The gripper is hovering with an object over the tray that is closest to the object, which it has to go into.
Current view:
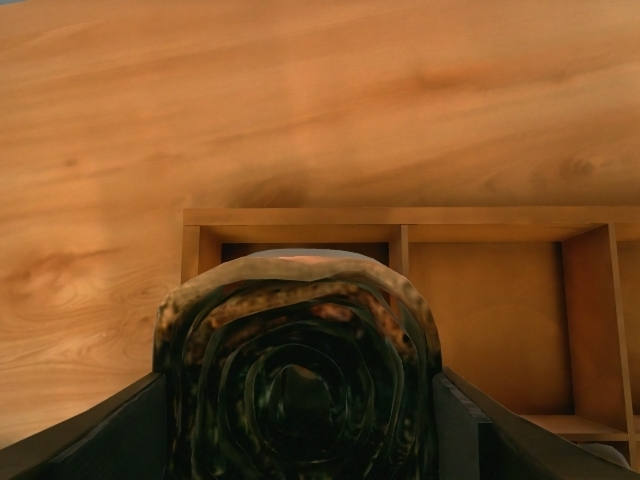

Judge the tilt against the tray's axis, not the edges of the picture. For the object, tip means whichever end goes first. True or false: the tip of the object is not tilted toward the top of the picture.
False
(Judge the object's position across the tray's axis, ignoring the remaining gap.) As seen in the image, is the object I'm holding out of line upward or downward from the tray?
downward
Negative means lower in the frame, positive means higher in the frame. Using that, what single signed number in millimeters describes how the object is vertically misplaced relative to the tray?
-10.7 mm
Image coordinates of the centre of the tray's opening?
(300, 326)
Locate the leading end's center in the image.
(310, 355)
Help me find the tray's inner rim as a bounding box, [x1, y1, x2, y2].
[192, 223, 407, 434]
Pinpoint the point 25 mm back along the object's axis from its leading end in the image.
(307, 376)
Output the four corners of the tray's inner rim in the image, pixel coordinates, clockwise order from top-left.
(199, 225), (401, 223), (407, 434), (192, 434)
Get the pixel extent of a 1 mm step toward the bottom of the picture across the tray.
2.6
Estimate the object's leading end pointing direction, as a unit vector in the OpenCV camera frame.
[0.02, -0.05, 1.00]
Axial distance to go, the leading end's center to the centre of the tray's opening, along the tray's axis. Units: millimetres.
Can't tell exactly when looking along the axis: about 2 to 24 mm. A look from the side would help.
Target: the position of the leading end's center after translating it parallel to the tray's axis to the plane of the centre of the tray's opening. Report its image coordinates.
(311, 353)
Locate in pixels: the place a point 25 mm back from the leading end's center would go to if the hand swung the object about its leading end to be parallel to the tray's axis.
(308, 358)
